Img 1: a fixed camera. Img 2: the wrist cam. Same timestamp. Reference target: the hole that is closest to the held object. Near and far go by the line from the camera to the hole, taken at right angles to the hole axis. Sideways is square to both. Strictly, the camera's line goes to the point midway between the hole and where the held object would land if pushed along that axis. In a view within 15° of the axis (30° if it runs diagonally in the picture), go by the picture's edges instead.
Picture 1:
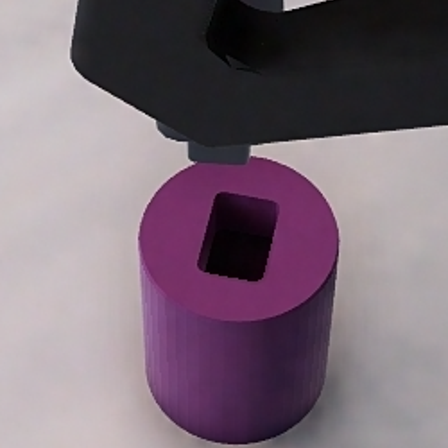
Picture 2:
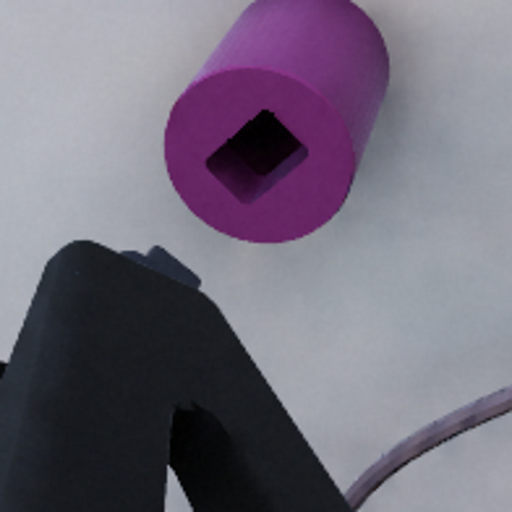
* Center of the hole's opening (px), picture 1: (238, 236)
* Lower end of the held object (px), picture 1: (222, 124)
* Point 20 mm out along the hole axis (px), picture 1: (241, 117)
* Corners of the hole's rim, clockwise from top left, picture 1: (216, 190), (281, 202), (261, 283), (195, 270)
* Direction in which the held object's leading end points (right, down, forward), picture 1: [0.02, 0.55, 0.84]
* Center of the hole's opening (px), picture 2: (256, 158)
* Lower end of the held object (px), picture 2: (152, 292)
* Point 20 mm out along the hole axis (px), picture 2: (203, 252)
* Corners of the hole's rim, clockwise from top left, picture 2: (201, 163), (266, 106), (312, 153), (246, 208)
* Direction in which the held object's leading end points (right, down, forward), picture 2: [0.33, -0.30, 0.89]
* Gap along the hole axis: 24.0 mm
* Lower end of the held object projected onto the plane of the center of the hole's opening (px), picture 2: (222, 174)
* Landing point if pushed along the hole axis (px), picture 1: (220, 268)
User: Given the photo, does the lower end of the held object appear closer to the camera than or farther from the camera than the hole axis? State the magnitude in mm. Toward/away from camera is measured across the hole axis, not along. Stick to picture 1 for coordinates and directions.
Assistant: Closer, 3.8 mm
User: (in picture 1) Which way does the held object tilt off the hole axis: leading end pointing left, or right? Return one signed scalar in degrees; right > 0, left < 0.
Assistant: 1
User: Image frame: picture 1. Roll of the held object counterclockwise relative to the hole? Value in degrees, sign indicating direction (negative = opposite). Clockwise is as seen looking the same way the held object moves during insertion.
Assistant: 7
